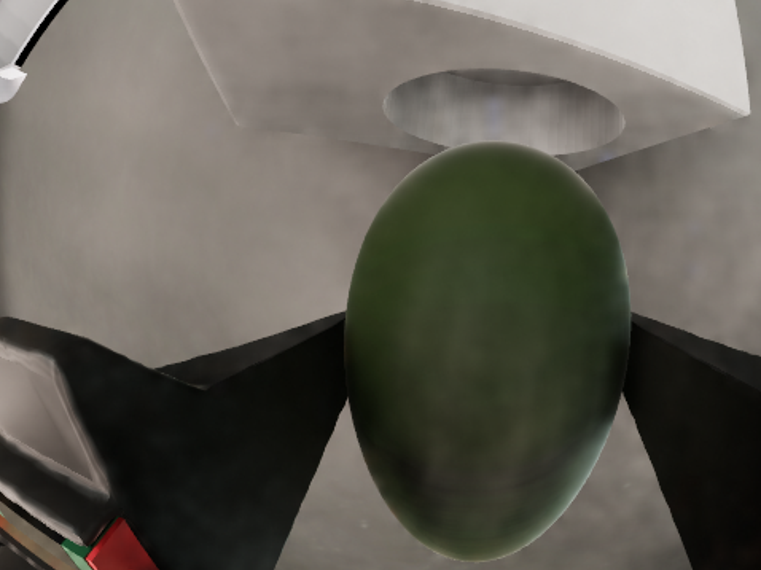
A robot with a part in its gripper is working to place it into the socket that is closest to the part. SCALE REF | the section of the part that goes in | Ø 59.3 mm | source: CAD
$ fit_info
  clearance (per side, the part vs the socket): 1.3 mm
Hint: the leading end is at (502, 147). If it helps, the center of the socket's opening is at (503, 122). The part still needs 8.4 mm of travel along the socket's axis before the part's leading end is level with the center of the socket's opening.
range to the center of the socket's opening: 11.6 cm
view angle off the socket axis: 70 degrees
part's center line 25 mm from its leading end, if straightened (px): (494, 250)
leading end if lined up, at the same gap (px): (500, 153)
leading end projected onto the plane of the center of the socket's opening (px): (505, 115)
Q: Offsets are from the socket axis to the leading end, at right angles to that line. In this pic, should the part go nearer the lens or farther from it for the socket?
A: Farther
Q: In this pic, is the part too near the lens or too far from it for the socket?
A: Too near
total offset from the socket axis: 6 mm
